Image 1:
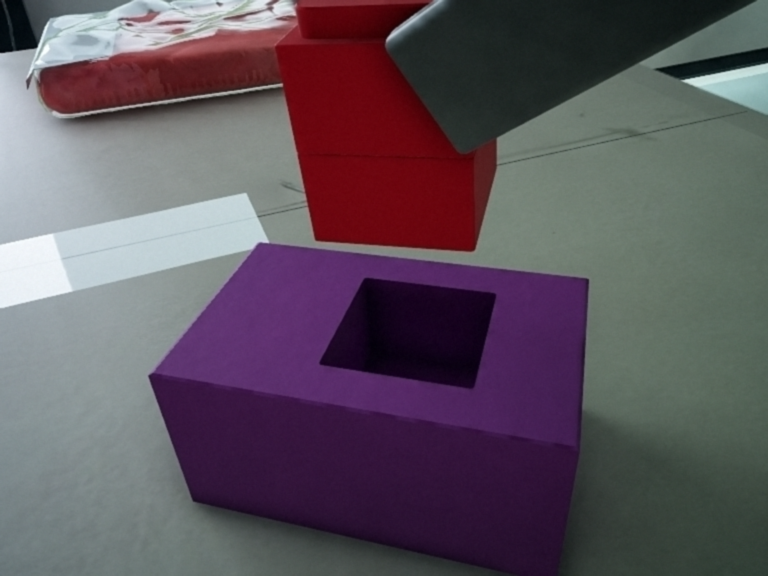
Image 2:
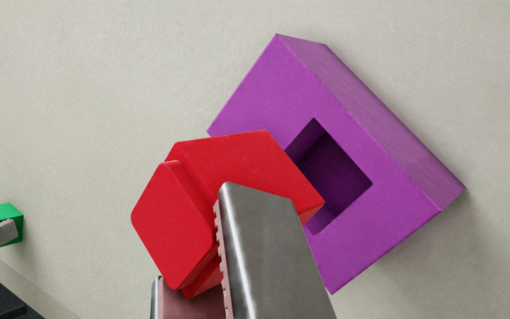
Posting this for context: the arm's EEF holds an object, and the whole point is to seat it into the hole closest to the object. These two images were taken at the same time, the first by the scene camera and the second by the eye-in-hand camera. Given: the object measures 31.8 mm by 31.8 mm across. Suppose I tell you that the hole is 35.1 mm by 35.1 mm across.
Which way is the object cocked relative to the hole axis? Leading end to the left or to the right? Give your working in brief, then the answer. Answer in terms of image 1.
Leading end at (410, 202)
30 mm back along its center line: (397, 60)
If it were straight, that would be at (405, 56)
The difference has a component of 8.5 px to the left
At about 5.53 px/mm, that's 8.5 / 5.53 = 1.5 mm
Its rear end leans asin(1.5 / 30) = 3° that way, so its leading end points to the right
Answer: Right
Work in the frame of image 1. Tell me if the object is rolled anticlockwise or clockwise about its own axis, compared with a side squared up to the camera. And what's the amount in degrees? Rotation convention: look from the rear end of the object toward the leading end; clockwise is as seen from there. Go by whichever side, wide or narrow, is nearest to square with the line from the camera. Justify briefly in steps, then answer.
Across its leading end, its midline runs from (338, 199) to (486, 206)
Square to the camera, that would run from (335, 210) to (486, 195)
So it's rolled about 16° clockwise
Answer: 16° clockwise
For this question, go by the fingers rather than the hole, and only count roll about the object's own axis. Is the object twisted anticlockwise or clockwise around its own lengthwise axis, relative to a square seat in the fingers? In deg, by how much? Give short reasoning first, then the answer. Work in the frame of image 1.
Across its leading end, its midline runs from (338, 199) to (486, 206)
Square in the fingers, that would run from (338, 200) to (487, 205)
So it's rolled about 1° clockwise
Answer: 1° clockwise
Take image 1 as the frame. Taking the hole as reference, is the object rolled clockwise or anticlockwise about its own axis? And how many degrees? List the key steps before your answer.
Across its leading end, its midline runs from (338, 199) to (486, 206)
Matched to the hole, that would run from (339, 198) to (486, 207)
So it's rolled about 1° anticlockwise
Answer: 1° anticlockwise
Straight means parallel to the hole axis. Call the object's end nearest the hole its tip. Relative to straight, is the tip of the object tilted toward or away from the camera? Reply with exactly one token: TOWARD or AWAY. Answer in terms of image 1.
AWAY
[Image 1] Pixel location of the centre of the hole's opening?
(412, 326)
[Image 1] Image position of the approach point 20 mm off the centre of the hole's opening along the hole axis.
(410, 256)
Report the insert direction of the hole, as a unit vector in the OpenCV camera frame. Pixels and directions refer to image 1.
[0.05, 0.81, 0.58]
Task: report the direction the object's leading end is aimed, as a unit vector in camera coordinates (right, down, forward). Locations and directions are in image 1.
[0.10, 0.77, 0.62]
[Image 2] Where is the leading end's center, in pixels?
(268, 194)
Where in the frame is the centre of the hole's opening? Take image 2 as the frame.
(314, 178)
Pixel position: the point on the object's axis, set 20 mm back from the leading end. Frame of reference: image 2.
(228, 207)
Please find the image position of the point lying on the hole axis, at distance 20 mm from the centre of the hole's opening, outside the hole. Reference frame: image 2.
(288, 186)
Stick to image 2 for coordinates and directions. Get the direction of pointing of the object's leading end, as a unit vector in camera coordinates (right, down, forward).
[0.64, -0.14, 0.75]
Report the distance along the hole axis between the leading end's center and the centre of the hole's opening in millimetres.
33.3 mm
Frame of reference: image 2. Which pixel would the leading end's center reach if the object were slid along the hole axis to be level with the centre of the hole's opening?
(314, 178)
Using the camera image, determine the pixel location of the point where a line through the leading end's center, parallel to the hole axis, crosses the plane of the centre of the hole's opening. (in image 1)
(414, 326)
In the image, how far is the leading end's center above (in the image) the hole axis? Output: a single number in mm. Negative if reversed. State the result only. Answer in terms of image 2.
-0.3
